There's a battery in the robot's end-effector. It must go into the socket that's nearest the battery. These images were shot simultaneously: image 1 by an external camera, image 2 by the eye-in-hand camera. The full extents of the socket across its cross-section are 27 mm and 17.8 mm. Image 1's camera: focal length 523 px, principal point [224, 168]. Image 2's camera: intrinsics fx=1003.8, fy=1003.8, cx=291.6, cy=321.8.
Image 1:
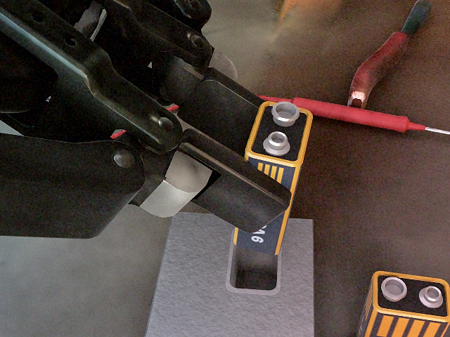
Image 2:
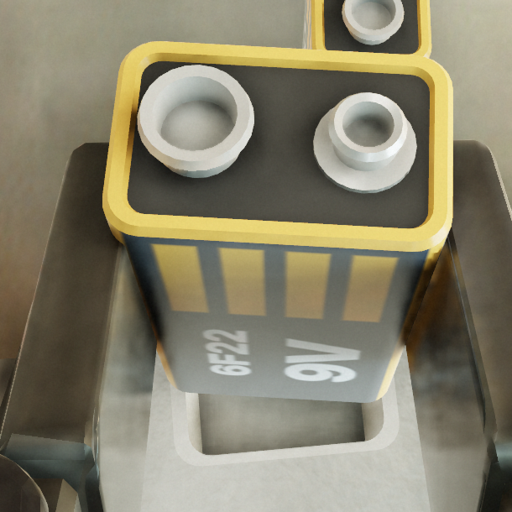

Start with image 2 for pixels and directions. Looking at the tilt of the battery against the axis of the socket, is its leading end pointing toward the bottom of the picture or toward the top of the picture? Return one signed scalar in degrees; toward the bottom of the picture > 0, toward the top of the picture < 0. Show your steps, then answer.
Leading end at [280, 330]
30 mm back along its center line: [281, 222]
If it were straight, that would be at [283, 256]
The difference has a component of 35.0 px toward the top of the picture
At about 10.76 px/mm, that's 35.0 / 10.76 = 3.3 mm
Its upper end leans asin(3.3 / 30) = 6° that way, so its leading end points toward the bottom of the picture
=> 6

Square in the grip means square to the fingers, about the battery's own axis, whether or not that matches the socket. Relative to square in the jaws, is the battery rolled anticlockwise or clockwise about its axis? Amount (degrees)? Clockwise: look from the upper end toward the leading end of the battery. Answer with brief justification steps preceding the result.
Across its leading end, its midline runs from [170, 323] to [391, 336]
Square in the fingers, that would run from [169, 331] to [391, 329]
So it's rolled about 4° clockwise
=> Clockwise, 4 degrees

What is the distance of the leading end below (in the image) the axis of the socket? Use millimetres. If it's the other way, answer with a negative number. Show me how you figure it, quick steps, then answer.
Leading end at [280, 330], socket at [282, 384]
Gap along the axis ≈ 22.4 mm
Pushed straight in, it lands at [279, 365]
Its miss has a component of 19.2 px toward the top of the picture
Scale that way ≈ 7.1 px/mm
Offset = 19.2 / 7.1 = 2.7 mm
=> -2.7

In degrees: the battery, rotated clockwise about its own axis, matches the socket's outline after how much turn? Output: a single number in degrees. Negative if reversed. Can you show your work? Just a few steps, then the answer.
Across its leading end, its midline runs from [170, 323] to [391, 336]
Matched to the socket, that would run from [170, 339] to [390, 320]
So it's rolled about 9° clockwise
=> -9
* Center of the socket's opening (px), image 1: [254, 259]
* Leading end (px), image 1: [262, 223]
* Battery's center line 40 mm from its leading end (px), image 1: [278, 142]
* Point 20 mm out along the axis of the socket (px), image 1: [254, 227]
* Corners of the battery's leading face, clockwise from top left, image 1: [247, 191], [291, 202], [278, 258], [231, 246]
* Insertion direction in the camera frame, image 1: [0.04, 0.70, 0.72]
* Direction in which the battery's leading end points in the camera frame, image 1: [-0.07, 0.69, 0.72]
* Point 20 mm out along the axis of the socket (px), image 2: [284, 356]
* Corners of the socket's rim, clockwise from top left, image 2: [181, 330], [372, 313], [386, 439], [190, 457]
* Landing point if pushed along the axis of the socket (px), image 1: [261, 259]
